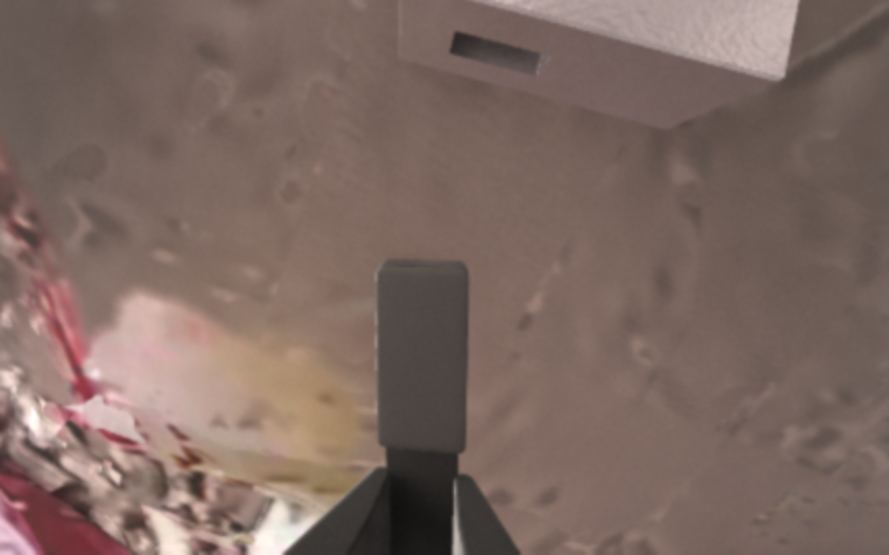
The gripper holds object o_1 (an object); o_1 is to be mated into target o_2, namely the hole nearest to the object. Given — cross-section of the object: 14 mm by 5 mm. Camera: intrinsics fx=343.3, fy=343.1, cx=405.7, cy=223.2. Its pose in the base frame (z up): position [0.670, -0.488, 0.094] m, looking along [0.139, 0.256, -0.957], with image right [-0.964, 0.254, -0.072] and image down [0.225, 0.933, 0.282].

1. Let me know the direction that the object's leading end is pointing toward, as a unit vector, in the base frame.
[-0.24, -0.96, -0.17]
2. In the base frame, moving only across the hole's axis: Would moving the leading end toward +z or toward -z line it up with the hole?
+z
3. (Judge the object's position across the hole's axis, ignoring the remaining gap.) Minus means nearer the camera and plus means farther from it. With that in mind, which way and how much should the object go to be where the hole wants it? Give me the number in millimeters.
-1 mm
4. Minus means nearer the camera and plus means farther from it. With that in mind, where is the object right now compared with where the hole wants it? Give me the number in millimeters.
+1 mm
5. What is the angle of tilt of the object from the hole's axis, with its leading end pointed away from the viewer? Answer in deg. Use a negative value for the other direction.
-12
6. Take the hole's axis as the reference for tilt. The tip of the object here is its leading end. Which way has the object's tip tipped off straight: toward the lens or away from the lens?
Toward the lens, by 12°.
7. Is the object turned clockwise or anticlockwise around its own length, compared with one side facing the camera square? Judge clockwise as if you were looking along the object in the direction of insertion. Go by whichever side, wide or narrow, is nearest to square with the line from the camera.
Anticlockwise
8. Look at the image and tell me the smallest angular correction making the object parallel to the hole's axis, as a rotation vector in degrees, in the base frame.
[12, -1, -14]
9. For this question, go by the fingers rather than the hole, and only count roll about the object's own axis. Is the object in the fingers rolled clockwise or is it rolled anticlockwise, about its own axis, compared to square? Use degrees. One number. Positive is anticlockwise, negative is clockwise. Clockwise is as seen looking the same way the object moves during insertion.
0
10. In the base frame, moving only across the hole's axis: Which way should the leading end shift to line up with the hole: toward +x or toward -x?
-x
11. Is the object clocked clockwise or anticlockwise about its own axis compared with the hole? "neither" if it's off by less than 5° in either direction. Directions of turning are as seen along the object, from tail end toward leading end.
Anticlockwise
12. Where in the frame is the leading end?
(422, 262)
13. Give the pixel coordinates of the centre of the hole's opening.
(498, 54)
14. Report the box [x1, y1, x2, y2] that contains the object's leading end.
[374, 257, 469, 267]
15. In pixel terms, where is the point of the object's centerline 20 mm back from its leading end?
(422, 384)
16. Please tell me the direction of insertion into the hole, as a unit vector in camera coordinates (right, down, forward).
[0.26, -0.96, 0.07]
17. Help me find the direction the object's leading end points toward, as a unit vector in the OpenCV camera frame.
[0.00, -0.99, -0.12]
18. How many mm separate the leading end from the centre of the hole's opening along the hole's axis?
34 mm
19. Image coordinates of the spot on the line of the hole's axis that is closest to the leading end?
(443, 268)
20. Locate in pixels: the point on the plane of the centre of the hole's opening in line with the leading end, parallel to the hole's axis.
(476, 56)
